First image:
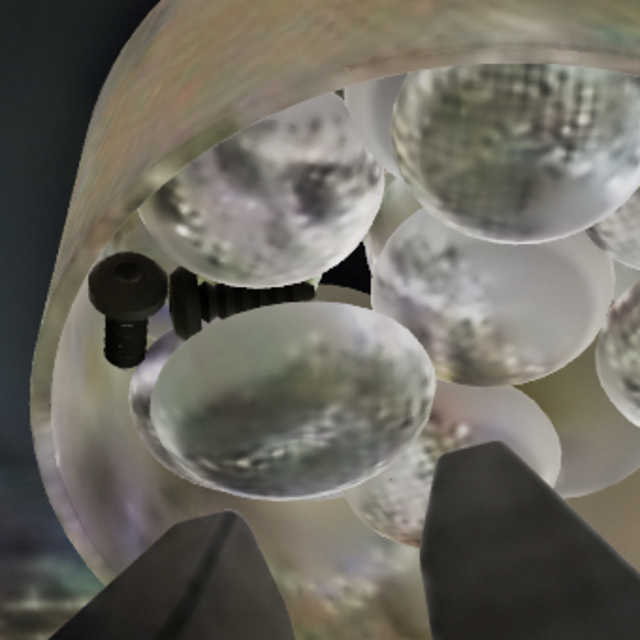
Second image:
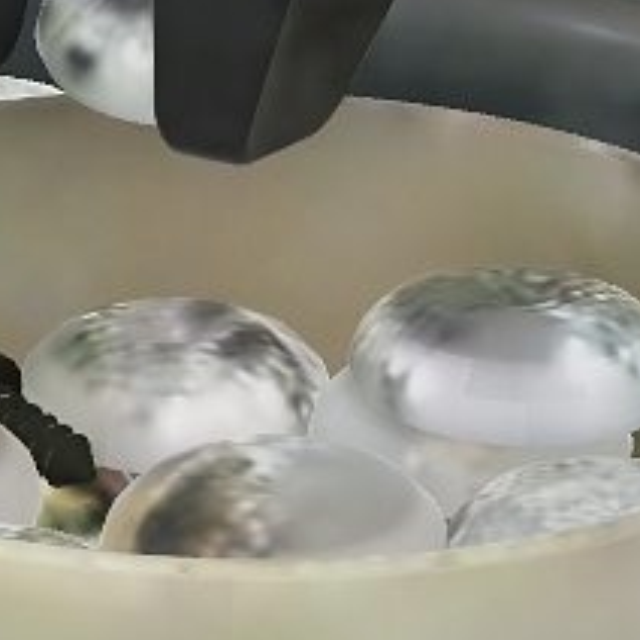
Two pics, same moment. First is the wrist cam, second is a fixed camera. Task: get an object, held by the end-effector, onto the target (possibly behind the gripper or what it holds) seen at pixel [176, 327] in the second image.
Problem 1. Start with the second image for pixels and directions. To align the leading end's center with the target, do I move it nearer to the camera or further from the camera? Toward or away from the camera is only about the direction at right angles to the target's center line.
further
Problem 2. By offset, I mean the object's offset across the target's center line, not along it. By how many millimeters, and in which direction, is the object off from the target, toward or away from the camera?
1.9 mm toward the camera
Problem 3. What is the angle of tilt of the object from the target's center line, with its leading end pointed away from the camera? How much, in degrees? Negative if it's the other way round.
+14
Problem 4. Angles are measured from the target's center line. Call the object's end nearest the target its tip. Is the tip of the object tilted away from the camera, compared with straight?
Yes
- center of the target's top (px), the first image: (257, 214)
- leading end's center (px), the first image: (291, 386)
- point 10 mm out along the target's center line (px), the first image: (254, 317)
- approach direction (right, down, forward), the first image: [0.02, -0.65, 0.76]
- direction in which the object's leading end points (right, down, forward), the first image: [-0.10, -0.80, 0.59]
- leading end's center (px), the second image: (205, 38)
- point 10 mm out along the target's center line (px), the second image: (180, 133)
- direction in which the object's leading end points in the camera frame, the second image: [0.04, 0.82, 0.57]
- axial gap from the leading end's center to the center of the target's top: 15.3 mm
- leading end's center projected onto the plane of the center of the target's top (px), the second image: (198, 343)
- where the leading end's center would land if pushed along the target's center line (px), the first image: (291, 222)
